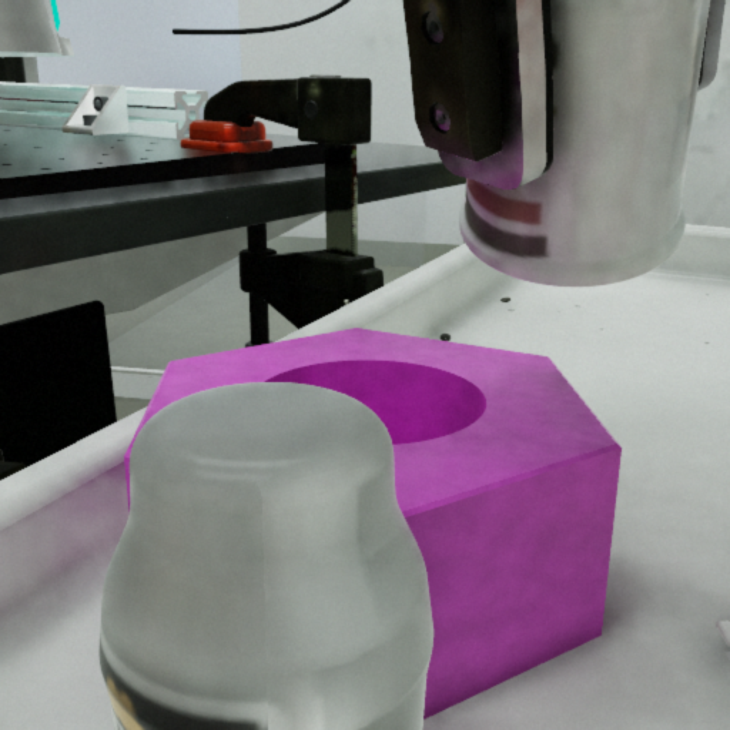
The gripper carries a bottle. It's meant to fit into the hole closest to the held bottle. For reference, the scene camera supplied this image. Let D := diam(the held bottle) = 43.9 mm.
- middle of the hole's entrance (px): [368, 397]
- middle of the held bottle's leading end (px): [568, 225]
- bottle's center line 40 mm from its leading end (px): [584, 26]
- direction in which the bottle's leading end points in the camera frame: [0.08, 0.76, 0.65]
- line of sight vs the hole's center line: 69°
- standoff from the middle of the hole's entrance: 35 mm
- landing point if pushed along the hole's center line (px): [555, 387]
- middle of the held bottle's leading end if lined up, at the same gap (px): [369, 230]

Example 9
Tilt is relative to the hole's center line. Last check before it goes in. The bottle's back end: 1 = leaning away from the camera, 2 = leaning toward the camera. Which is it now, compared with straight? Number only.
2

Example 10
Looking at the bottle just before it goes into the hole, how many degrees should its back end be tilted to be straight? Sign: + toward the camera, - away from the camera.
-22°

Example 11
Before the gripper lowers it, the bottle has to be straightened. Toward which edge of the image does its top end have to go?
Right

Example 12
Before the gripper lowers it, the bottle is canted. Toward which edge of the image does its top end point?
Left

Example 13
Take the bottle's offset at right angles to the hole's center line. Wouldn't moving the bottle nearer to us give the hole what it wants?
Yes

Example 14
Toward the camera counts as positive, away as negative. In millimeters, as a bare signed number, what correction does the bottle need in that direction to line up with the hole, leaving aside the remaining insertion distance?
11
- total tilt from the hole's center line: 22°
